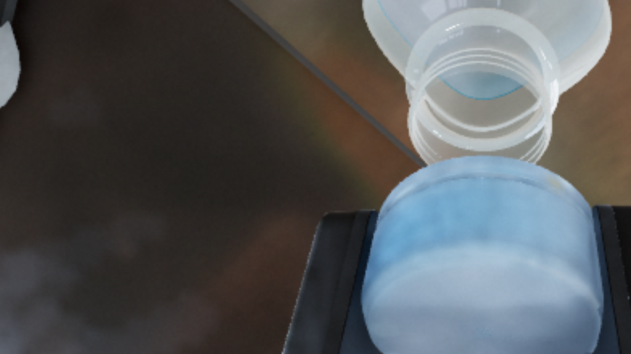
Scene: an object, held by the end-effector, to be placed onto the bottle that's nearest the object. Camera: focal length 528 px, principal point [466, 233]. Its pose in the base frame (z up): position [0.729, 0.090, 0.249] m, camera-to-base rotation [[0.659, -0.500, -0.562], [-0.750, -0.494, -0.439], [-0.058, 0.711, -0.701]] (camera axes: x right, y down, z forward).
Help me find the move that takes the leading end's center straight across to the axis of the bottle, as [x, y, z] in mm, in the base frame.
[-3.4, -0.1, 0.0]
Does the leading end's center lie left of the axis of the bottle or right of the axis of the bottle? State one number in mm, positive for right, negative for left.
2
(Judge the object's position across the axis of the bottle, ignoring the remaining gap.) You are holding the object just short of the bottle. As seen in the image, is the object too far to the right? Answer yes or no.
Yes
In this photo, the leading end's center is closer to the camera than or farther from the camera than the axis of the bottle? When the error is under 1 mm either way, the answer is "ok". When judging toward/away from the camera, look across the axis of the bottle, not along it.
closer
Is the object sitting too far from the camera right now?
No
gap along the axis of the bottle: 30 mm
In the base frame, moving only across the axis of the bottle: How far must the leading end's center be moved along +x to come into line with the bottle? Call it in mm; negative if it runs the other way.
-3
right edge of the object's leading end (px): [595, 246]
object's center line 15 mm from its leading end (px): [481, 328]
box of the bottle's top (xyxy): [408, 65, 551, 186]
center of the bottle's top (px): [479, 132]
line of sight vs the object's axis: 47 degrees
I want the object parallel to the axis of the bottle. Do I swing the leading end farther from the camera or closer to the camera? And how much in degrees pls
farther, 1 degree
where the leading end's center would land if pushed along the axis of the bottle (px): [491, 120]
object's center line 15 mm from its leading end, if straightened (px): [482, 327]
